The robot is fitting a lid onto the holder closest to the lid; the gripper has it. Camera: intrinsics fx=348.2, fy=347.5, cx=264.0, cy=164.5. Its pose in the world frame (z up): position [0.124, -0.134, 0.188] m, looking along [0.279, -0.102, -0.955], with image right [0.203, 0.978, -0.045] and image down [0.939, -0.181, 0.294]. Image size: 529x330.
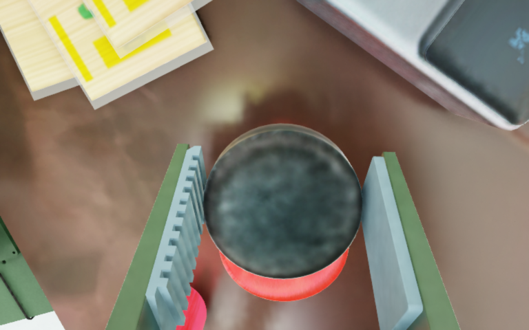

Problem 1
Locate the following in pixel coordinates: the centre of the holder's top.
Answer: (283, 247)
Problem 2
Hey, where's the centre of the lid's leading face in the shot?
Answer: (281, 196)
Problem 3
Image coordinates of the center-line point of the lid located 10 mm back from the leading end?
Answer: (282, 207)
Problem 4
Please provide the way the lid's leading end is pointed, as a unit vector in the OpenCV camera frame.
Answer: [0.04, -0.28, 0.96]
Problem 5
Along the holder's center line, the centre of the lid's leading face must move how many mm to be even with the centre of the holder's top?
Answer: 5 mm
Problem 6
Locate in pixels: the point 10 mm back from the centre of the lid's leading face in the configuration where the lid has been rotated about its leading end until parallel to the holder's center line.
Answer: (281, 208)
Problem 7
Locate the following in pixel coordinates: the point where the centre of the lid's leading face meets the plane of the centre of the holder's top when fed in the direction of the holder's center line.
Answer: (281, 191)
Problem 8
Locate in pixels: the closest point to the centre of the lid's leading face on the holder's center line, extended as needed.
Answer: (283, 254)
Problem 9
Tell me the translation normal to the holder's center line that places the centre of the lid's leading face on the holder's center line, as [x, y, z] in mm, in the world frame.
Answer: [22.9, -3.9, 0.0]
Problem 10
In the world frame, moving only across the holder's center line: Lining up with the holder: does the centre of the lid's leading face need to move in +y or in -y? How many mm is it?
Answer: -y, 4 mm
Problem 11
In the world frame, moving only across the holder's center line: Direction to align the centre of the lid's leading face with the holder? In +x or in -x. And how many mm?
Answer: +x, 23 mm
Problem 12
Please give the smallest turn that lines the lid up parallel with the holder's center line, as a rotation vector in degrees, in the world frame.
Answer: [1, 1, 0]
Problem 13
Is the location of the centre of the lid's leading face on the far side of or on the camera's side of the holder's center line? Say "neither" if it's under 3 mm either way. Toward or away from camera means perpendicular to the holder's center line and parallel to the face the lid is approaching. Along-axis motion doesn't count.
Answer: camera's side
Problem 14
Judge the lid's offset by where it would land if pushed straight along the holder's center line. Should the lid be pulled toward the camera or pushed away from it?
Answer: pushed
